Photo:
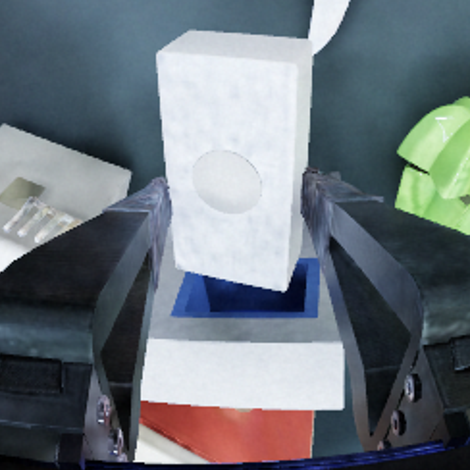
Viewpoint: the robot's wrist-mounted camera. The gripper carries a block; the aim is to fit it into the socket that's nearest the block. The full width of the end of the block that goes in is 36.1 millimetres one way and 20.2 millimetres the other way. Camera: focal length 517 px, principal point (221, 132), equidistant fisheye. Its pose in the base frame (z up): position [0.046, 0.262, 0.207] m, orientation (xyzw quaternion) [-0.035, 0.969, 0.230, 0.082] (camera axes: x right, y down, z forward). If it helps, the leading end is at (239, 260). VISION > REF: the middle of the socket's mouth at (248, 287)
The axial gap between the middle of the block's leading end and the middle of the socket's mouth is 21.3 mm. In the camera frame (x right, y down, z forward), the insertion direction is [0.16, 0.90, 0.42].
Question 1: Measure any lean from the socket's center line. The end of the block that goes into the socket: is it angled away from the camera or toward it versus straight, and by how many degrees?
Away from the camera, 3°
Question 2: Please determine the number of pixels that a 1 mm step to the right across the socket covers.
2.8
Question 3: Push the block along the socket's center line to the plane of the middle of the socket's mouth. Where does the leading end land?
(247, 307)
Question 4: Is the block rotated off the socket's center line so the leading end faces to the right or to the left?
Left
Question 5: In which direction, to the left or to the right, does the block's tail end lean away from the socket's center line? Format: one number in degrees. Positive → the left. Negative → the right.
-7
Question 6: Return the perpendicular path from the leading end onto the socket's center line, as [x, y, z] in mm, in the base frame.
[1.3, 0.2, -10.3]
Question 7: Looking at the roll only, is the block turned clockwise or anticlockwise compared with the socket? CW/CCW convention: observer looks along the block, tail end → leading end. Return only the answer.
Clockwise
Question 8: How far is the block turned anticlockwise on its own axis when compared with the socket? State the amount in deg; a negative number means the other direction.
-9
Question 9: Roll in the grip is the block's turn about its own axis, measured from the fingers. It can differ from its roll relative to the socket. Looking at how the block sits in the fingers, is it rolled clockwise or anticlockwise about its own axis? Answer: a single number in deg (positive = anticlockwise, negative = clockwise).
-20
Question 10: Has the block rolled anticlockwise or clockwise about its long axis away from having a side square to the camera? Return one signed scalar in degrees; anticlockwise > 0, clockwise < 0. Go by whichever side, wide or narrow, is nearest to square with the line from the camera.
-18
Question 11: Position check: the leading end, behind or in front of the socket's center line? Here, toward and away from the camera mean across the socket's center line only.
In front
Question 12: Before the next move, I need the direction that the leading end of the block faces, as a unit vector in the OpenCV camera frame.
[0.03, 0.89, 0.46]
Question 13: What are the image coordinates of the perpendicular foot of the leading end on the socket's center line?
(240, 241)
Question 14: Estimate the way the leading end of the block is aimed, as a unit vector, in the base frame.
[-0.06, 1.00, -0.01]
